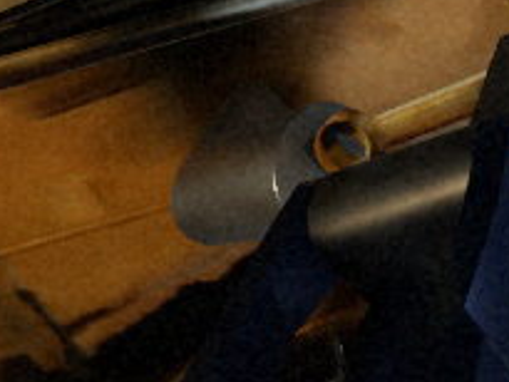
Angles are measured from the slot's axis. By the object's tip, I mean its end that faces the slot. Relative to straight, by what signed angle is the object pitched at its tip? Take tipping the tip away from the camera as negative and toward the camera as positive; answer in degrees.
+9°
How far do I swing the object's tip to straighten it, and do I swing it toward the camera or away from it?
9°, away from the camera
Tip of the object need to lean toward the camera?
No
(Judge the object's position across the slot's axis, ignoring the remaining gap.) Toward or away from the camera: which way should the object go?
Away from the camera
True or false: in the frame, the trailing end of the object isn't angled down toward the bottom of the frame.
True
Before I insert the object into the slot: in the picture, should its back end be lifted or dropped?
Dropped
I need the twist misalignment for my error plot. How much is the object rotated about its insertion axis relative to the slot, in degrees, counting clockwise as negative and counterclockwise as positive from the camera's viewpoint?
-9°
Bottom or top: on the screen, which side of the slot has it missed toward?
top
